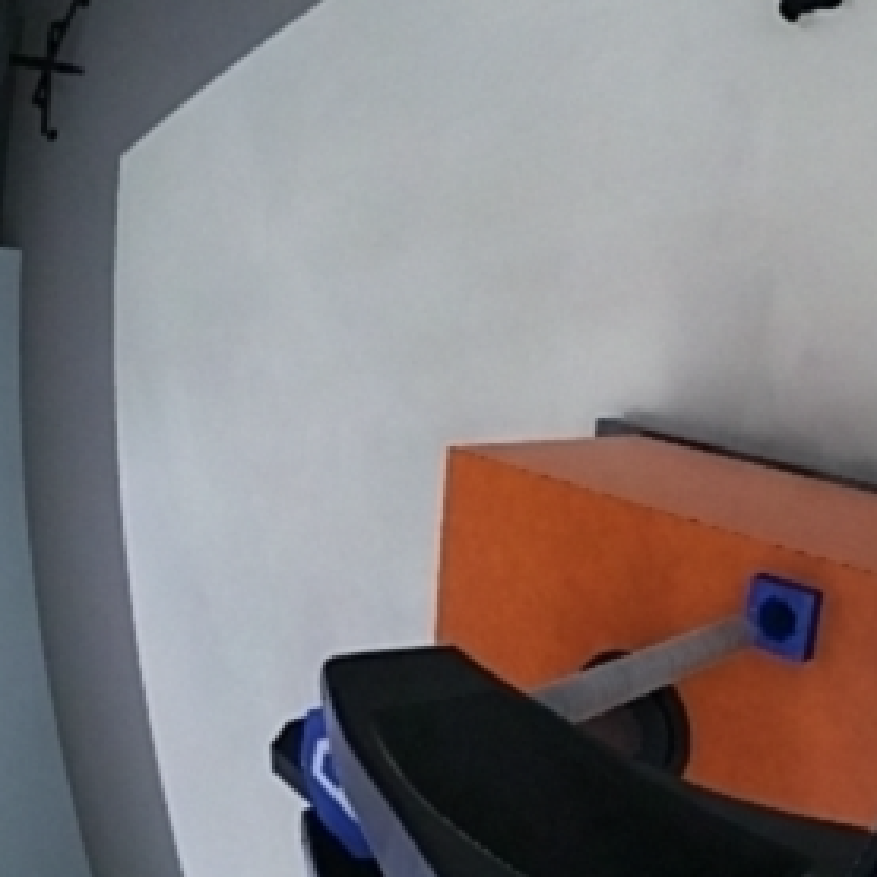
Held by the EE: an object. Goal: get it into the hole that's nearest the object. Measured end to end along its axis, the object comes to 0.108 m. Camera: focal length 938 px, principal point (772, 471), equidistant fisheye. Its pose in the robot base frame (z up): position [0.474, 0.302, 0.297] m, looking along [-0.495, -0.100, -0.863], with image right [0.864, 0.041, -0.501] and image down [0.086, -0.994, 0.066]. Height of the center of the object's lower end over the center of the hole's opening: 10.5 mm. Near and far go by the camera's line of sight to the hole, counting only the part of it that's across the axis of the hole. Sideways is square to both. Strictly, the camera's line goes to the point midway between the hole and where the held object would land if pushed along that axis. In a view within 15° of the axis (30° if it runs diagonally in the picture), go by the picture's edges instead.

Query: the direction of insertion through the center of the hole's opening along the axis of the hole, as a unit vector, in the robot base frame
[0.00, 0.00, -1.00]
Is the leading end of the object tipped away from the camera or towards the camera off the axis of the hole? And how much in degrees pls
away, 1°
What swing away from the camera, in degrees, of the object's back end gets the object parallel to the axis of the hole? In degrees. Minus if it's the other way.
1
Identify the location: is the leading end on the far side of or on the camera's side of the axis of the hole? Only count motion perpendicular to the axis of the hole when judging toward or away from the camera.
far side
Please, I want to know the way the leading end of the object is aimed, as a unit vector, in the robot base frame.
[-0.02, 0.00, -1.00]
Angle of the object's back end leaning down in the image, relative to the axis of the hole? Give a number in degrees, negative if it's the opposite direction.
0
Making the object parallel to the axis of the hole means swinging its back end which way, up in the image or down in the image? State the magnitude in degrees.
0°
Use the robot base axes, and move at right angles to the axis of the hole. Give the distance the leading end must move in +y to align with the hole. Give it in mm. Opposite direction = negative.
0.7
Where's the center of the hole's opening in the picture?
(776, 619)
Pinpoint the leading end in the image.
(746, 630)
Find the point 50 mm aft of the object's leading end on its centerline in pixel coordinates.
(605, 686)
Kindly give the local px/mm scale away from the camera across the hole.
3.6
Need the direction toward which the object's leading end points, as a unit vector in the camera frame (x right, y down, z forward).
[0.49, -0.07, 0.87]
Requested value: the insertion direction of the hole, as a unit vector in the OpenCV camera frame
[0.50, -0.07, 0.86]
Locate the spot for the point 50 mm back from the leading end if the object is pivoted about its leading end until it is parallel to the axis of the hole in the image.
(601, 686)
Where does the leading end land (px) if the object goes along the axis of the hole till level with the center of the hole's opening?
(770, 620)
